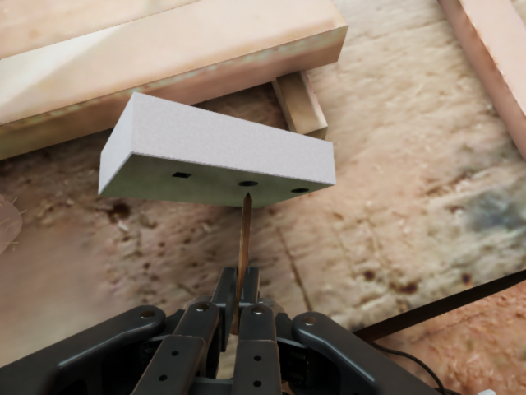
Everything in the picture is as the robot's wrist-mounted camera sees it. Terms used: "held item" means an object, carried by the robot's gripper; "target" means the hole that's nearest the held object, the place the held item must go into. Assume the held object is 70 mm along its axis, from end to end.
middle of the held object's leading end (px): x=248, y=191
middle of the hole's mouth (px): x=247, y=183
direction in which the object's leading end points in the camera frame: [0.07, -0.99, 0.09]
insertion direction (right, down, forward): [-0.04, -0.98, 0.21]
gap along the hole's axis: 2.7 mm
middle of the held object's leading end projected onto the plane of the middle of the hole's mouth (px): x=248, y=186
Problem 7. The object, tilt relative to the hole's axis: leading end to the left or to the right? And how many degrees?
right, 5.9°
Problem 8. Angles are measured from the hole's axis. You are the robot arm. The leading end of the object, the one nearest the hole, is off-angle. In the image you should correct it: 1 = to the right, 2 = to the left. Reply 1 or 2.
2
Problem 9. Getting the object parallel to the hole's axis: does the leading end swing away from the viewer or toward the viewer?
away
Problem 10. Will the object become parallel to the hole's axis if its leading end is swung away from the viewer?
yes
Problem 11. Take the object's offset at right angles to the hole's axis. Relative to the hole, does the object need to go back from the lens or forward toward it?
Forward toward the lens, 5.8 mm.
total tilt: 9.4°
